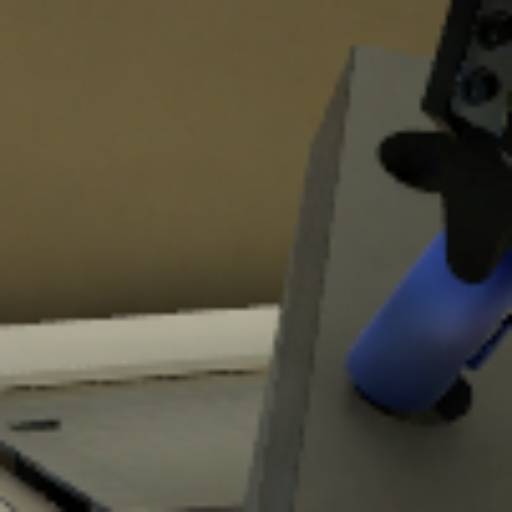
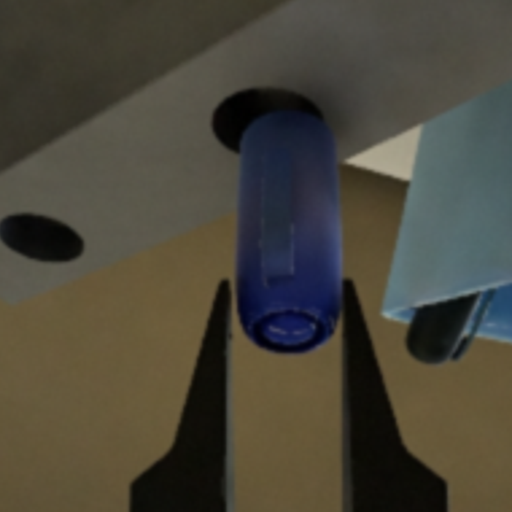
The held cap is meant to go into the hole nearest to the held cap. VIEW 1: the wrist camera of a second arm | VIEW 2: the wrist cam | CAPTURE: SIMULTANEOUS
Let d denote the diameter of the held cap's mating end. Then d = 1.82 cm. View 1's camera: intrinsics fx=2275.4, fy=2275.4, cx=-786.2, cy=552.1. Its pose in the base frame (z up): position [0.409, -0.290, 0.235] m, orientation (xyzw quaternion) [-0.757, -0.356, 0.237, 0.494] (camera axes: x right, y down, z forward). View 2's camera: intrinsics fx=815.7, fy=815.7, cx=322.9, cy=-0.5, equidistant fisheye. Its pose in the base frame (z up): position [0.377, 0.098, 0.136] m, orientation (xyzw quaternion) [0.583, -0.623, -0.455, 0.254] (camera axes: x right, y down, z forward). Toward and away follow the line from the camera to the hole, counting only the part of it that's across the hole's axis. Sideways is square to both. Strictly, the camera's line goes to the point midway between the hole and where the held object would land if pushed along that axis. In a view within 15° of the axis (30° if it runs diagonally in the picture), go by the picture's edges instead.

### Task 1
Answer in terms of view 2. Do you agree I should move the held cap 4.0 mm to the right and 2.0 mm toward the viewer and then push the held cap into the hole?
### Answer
No. That move goes the wrong way. Swing the held cap's tail end 10 degrees away from the viewer, pivoting on its leading end. Move the held cap 4.0 mm to the left and 2.0 mm toward the viewer. Then slide it straight in.
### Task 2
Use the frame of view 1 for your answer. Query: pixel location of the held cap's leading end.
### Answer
[393, 374]
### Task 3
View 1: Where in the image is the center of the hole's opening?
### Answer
[411, 385]
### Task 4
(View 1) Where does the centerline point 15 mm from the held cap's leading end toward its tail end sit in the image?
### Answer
[432, 325]
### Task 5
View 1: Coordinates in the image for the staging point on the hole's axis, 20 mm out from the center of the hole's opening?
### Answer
[451, 307]
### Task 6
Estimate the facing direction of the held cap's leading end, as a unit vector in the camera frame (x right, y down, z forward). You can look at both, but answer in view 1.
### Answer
[-0.05, 0.54, 0.84]
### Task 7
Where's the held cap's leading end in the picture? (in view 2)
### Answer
[288, 144]
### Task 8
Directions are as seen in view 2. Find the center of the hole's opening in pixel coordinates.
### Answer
[268, 126]
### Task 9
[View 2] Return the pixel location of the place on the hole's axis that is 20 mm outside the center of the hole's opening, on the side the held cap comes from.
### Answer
[265, 212]
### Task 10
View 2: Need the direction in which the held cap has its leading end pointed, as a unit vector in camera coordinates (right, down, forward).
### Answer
[-0.03, -0.52, 0.86]
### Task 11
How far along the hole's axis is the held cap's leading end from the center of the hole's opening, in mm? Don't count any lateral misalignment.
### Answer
2.8 mm
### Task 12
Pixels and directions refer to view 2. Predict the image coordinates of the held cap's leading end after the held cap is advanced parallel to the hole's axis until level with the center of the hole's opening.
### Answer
[288, 133]
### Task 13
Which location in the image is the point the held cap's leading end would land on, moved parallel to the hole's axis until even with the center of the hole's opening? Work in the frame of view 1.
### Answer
[388, 385]
